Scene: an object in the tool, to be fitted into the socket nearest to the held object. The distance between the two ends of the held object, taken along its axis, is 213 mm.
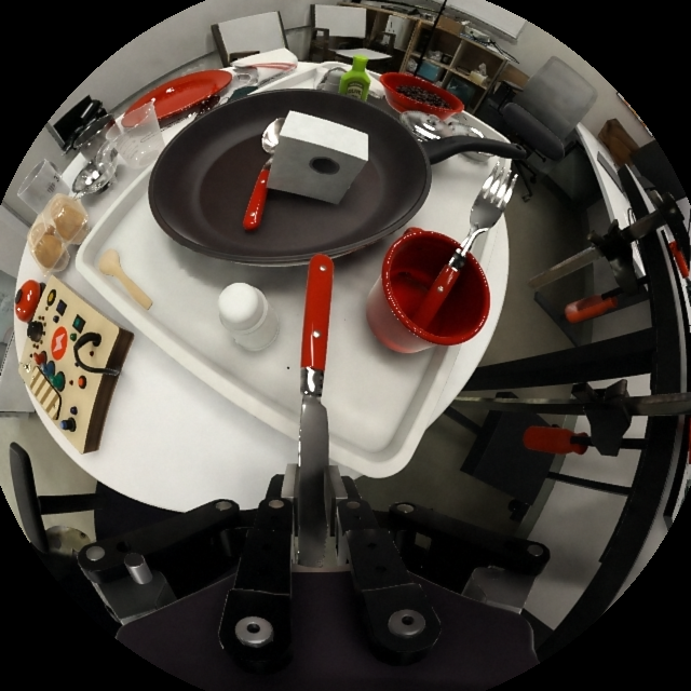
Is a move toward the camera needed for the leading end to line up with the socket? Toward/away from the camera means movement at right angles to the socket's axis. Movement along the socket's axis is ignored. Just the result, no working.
no

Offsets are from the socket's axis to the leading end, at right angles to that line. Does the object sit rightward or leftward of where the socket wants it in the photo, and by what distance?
Rightward, 8.0 mm

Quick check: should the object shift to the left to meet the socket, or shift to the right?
It should shift to the left.

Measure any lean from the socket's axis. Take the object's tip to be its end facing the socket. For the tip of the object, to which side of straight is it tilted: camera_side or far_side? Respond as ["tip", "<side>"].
["tip", "far_side"]

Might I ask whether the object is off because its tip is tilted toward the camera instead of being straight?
No
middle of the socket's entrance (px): [324, 165]
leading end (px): [322, 256]
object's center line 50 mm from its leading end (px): [317, 313]
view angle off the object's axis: 44 degrees
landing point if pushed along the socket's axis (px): [333, 165]
